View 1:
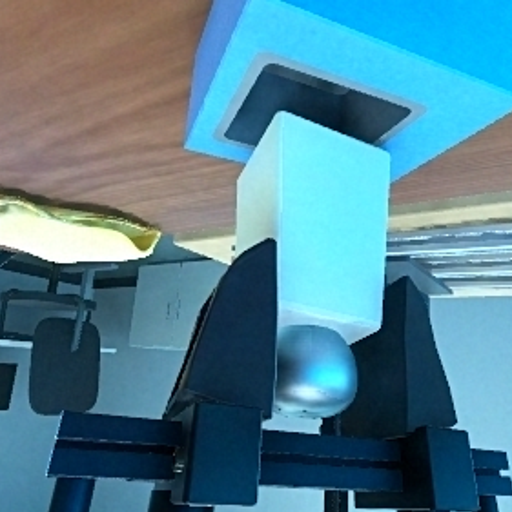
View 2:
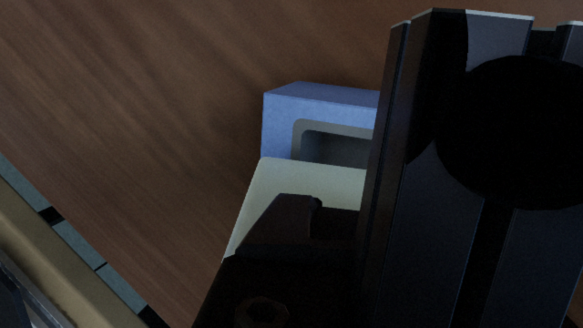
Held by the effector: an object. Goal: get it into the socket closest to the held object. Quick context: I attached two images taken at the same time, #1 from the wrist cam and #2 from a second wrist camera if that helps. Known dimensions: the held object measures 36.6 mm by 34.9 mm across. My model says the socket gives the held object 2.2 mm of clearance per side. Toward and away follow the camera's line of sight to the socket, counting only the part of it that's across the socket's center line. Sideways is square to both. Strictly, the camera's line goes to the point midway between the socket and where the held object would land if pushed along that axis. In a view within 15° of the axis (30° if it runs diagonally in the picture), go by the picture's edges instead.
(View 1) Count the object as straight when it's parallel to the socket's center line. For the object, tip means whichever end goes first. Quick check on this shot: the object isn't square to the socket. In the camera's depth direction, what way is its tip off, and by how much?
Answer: Away from the camera, 15°

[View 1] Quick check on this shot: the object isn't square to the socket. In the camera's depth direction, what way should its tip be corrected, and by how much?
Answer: Toward the camera, 15°

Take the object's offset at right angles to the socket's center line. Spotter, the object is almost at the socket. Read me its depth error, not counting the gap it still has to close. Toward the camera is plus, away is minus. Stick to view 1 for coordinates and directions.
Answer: -14 mm

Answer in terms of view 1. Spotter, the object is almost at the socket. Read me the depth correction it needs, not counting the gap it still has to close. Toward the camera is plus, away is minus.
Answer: +14 mm

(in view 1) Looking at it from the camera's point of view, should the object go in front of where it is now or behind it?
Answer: front
